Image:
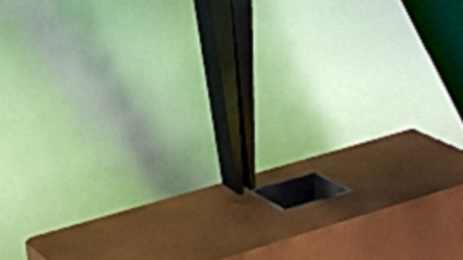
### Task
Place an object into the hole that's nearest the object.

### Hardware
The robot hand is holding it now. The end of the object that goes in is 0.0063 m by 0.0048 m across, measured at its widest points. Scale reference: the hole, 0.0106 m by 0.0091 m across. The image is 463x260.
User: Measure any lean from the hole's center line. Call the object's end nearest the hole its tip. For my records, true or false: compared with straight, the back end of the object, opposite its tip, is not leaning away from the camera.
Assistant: True
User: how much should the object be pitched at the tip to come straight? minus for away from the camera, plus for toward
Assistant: +4°
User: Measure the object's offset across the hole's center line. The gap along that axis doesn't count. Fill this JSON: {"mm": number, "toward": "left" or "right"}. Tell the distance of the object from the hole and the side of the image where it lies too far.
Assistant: {"mm": 9, "toward": "left"}
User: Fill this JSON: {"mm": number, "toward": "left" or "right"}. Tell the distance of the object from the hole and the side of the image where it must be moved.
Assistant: {"mm": 9, "toward": "right"}
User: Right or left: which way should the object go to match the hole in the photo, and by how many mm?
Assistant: Right, 9 mm
